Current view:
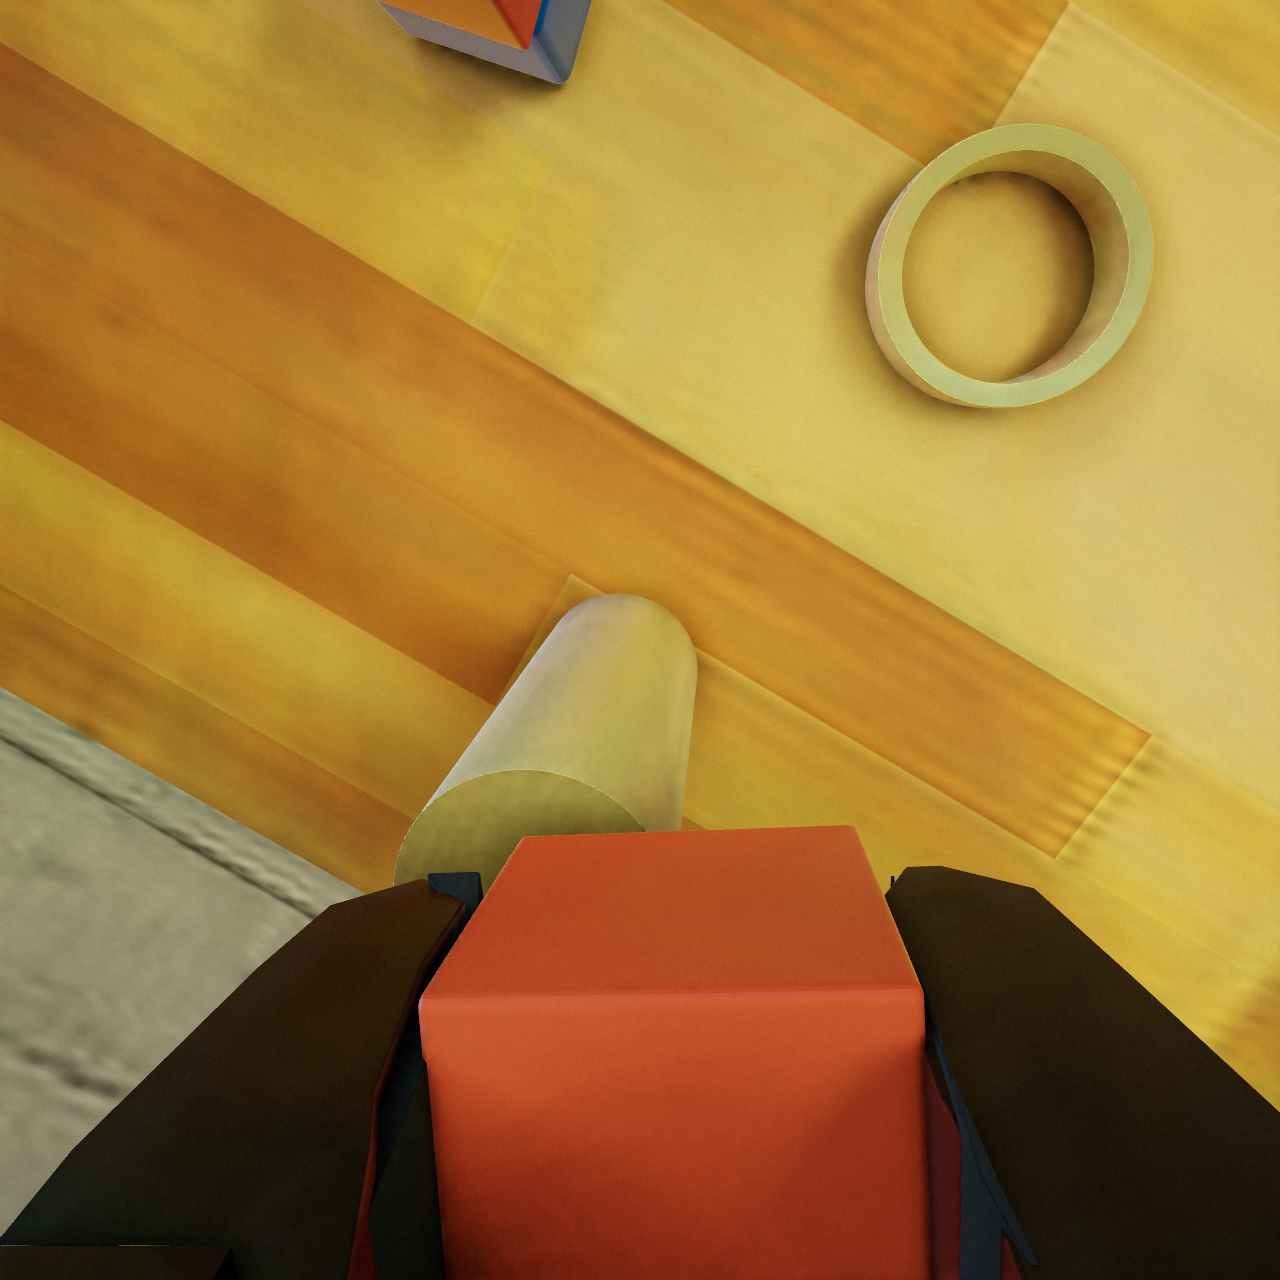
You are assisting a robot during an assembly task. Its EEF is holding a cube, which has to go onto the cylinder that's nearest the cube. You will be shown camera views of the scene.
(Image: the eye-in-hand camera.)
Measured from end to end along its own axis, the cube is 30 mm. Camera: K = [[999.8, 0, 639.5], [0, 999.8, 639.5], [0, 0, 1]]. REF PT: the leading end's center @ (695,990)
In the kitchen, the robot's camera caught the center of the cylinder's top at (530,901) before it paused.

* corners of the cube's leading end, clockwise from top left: (520,833), (856,821), (870,1147), (545,1149)
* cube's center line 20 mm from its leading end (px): (686,1123)
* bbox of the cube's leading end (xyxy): [520, 821, 870, 1149]
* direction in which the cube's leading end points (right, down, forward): [0.09, -0.11, 0.99]
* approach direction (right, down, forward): [0.09, -0.24, 0.97]
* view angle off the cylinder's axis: 30.8°
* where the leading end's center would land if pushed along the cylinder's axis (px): (700,911)
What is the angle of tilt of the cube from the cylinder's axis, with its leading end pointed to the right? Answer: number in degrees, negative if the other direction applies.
1.8
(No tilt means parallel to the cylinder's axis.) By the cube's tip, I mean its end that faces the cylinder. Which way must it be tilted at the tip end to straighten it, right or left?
left
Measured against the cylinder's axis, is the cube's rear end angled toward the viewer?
yes
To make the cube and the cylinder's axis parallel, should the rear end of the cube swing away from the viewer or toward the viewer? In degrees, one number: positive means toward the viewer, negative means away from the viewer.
-7.8
